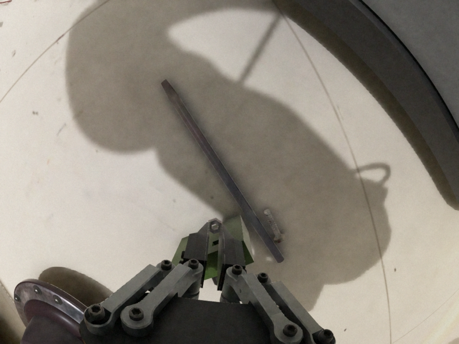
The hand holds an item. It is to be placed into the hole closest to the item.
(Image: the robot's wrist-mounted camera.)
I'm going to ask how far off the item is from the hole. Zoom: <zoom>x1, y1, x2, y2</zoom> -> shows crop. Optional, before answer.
<zoom>180, 190, 280, 290</zoom>
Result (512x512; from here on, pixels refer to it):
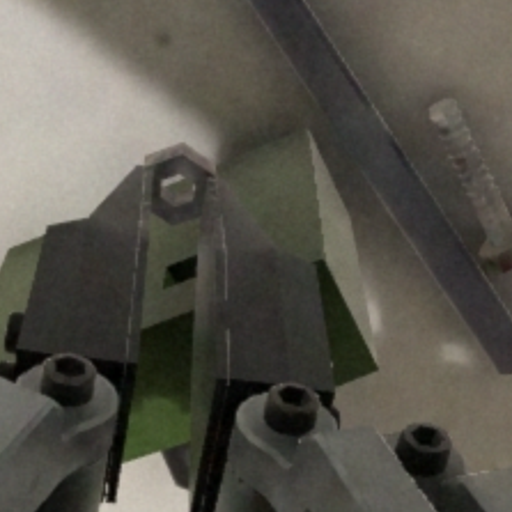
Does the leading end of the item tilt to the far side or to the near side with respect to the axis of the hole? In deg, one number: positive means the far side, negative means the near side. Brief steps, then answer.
If it were straight, the item would be seen about 70° from end-on
It's seen about 63° from end-on
Its rear end leans 70 - 63 = 7° to the near side, so its leading end points to the far side
Final answer: 7
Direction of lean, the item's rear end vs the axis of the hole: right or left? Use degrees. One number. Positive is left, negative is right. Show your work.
Leading end at [191, 212]
10 mm back along its center line: [165, 158]
If it were straight, that would be at [163, 156]
The difference has a component of 1.1 px right
At about 6.72 px/mm, that's 1.1 / 6.72 = 0.2 mm
Its rear end leans asin(0.2 / 10) = 1° that way, so its leading end points left
Final answer: -1
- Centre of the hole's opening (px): [213, 258]
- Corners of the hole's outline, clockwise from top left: [166, 266], [262, 227], [263, 250], [162, 289]
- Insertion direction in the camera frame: [0.41, 0.90, 0.14]
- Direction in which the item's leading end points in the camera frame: [0.37, 0.89, 0.25]
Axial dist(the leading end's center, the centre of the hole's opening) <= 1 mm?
No
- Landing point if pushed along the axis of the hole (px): [212, 252]
